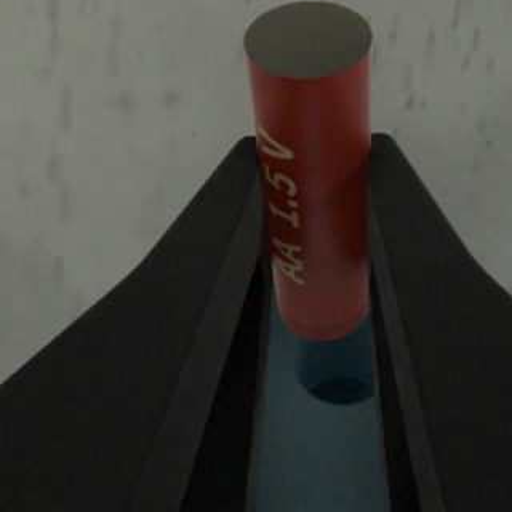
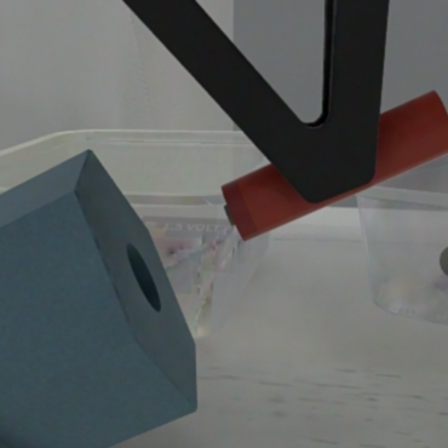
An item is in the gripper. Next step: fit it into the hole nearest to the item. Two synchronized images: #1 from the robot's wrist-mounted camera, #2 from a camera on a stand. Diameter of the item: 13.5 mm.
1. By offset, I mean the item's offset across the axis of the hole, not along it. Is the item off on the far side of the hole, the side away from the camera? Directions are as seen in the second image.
Yes
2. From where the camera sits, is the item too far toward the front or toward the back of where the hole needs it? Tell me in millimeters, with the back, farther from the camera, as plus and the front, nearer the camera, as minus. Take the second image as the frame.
+2.1 mm
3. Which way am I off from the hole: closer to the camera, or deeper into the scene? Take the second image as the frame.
Deeper into the scene.
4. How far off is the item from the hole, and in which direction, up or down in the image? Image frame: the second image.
4.5 mm up
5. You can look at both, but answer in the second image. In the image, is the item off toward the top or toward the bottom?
Top
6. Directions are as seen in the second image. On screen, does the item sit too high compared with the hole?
Yes
